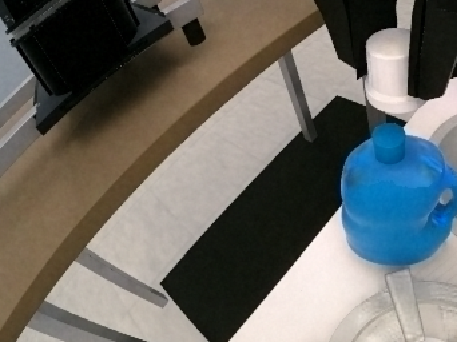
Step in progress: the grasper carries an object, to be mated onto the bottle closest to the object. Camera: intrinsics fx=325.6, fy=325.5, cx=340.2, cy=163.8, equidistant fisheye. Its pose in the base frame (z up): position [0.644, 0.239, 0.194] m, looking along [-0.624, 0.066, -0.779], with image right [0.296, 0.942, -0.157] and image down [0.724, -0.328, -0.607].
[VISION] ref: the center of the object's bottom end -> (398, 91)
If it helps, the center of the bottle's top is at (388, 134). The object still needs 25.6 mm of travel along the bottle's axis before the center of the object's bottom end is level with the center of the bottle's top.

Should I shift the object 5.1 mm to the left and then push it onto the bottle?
Yes. It's already straight, so go ahead.

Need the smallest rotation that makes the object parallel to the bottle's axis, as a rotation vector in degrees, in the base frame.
[-2, -1, 0]

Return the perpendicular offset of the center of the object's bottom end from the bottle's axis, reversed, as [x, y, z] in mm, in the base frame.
[-2.5, -4.5, 0.0]

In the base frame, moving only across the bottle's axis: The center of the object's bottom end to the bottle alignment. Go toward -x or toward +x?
-x
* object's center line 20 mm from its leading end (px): (394, 49)
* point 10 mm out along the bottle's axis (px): (387, 118)
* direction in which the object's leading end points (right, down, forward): [0.18, 0.58, 0.79]
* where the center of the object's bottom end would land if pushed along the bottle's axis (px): (400, 135)
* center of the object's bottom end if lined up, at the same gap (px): (385, 90)
